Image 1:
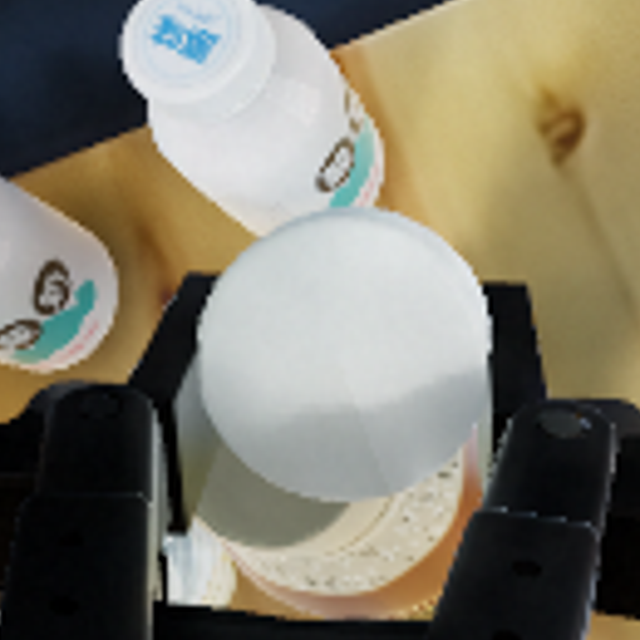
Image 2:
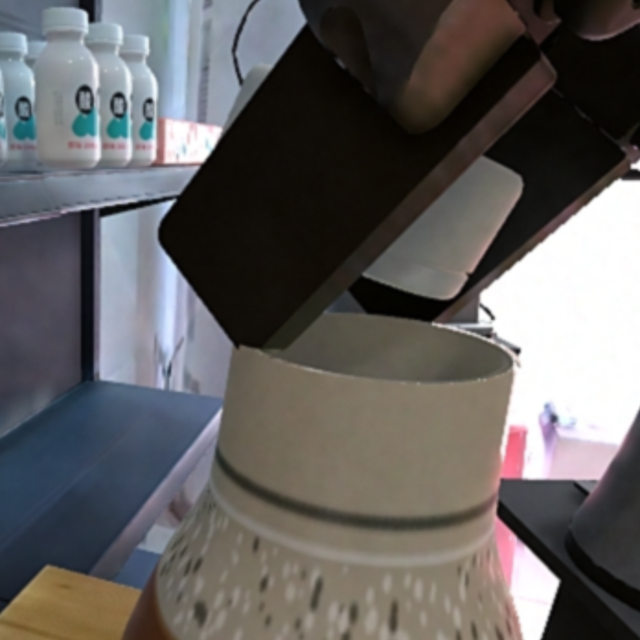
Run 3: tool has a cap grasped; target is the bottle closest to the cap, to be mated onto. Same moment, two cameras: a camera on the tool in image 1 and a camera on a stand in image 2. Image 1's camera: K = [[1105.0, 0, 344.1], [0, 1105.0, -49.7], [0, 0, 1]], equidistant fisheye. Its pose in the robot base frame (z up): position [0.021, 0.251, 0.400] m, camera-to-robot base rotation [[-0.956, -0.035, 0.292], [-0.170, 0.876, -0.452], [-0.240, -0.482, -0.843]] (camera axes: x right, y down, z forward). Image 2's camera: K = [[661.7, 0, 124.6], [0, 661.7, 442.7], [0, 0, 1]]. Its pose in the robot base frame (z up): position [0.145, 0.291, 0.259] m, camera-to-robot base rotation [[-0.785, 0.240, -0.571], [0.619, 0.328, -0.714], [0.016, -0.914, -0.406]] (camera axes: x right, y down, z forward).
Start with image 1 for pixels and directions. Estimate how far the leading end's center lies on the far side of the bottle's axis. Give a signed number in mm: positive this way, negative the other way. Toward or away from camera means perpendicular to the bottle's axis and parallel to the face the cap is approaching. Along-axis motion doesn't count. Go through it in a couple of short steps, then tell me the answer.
Image 1: leading end at x=352, y=342, bottle at x=267, y=449
Image 2: leading end at x=326, y=234, bottle at x=369, y=342
Let g be the gap along the axis, d the offset away from image 1's camera, and s the offset downward in image 1
s ≈ -19.5 mm
In image 1 it looks -8.3 mm out along the axis: 0.31 g + 0.93 d + 0.17 s = -8.3
In image 2 it looks 14.5 mm out along the axis: 0.97 g - 0.18 d - 0.17 s = 14.5
Solving: g = 9.9 mm, d = -8.7 mm
Answer: -8.7
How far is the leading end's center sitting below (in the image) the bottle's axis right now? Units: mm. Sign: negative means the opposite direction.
-19.5
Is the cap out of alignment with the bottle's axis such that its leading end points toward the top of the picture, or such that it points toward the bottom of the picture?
Up
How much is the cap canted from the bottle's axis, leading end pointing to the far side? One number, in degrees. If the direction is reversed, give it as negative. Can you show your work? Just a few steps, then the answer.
Leading end at x=352, y=342
10 mm back along its center line: x=345, y=356
If it were straight, that would be at x=335, y=330
The difference has a component of 17.6 px to the near side
At about 7.26 px/mm, that's 17.6 / 7.26 = 2.4 mm
Its back end leans asin(2.4 / 10) = 14° that way, so its leading end points to the far side
Answer: 14
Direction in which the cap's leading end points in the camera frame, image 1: [0.11, 0.17, 0.98]
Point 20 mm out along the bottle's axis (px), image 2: x=400, y=161
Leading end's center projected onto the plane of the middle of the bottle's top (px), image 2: x=317, y=304
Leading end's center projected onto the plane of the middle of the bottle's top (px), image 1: x=368, y=353
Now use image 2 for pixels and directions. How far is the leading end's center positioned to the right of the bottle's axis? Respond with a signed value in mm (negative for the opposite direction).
-7.3
